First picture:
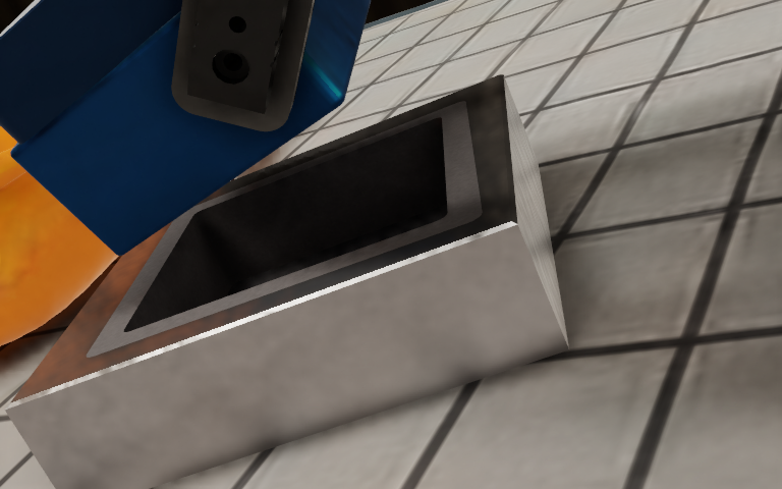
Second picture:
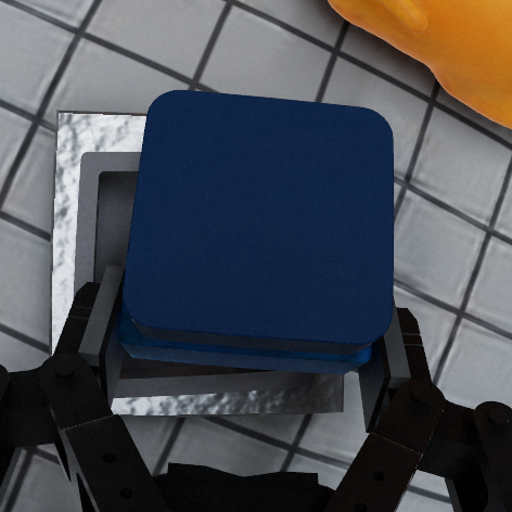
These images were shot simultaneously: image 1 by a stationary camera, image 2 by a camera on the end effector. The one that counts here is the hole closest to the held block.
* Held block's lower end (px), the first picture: [255, 116]
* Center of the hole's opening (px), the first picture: [299, 214]
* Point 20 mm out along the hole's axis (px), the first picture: [260, 133]
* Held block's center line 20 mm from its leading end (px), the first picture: [193, 50]
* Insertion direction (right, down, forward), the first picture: [0.39, 0.86, 0.34]
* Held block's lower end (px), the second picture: [251, 264]
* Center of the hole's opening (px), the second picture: [195, 274]
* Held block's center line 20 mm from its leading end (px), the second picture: [256, 245]
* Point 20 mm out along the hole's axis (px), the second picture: [202, 276]
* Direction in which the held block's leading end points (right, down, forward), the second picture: [-0.06, 0.34, 0.94]
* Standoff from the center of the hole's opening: 21.0 mm
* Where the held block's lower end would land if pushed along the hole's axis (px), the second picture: [239, 263]
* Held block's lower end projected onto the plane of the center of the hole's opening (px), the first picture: [294, 196]
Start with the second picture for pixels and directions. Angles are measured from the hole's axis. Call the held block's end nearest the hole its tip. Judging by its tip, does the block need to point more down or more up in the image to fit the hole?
up
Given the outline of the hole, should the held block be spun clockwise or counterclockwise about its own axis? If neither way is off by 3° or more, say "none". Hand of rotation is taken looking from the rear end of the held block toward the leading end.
Counterclockwise
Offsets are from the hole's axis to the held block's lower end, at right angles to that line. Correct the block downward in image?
Yes
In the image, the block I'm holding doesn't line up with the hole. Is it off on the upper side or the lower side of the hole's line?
upper
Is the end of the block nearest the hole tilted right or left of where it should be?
right
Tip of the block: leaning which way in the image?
Right
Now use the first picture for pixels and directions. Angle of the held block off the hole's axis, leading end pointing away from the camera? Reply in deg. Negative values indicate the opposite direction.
3
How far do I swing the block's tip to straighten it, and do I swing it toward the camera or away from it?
3°, toward the camera
